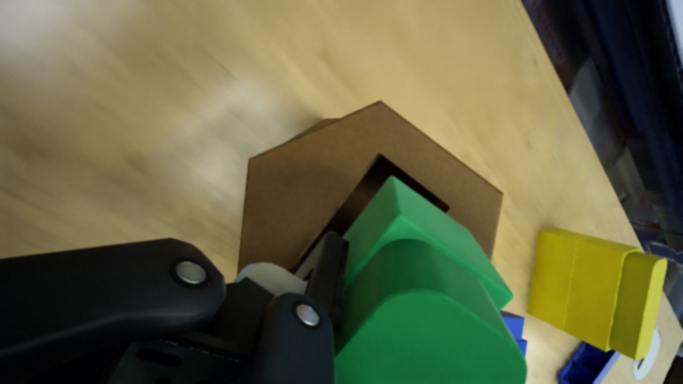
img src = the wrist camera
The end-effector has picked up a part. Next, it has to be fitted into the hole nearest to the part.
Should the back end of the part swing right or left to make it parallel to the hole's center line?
Left
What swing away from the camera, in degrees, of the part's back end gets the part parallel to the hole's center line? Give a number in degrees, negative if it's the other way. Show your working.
Leading end at [371, 274]
30 mm back along its center line: [369, 332]
If it were straight, that would be at [365, 313]
The difference has a component of 17.8 px away from the camera
At about 3.76 px/mm, that's 17.8 / 3.76 = 4.7 mm
Its back end leans asin(4.7 / 30) = 9° that way, so its leading end points toward the camera
Answer: -9
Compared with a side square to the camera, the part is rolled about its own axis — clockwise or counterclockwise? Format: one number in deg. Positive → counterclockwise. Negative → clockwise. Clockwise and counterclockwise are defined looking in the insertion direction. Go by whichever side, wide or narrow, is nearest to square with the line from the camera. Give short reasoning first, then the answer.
Across its leading end, its midline runs from [333, 248] to [408, 300]
Square to the camera, that would run from [325, 272] to [418, 276]
So it's rolled about 35° clockwise
Answer: -35
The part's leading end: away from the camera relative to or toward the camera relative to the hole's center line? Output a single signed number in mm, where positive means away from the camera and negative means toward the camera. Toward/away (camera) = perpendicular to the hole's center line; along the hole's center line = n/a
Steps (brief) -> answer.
Leading end at [371, 274], hole at [360, 247]
Gap along the axis ≈ 12.7 mm
Pushed straight in, it lands at [373, 263]
Its miss has a component of 12.4 px away from the camera
Scale that way ≈ 2.61 px/mm
Offset = 12.4 / 2.61 = 4.8 mm
Answer: +4.8
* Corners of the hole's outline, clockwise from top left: [378, 152], [450, 207], [342, 336], [277, 283]
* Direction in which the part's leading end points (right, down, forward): [0.10, -0.26, 0.96]
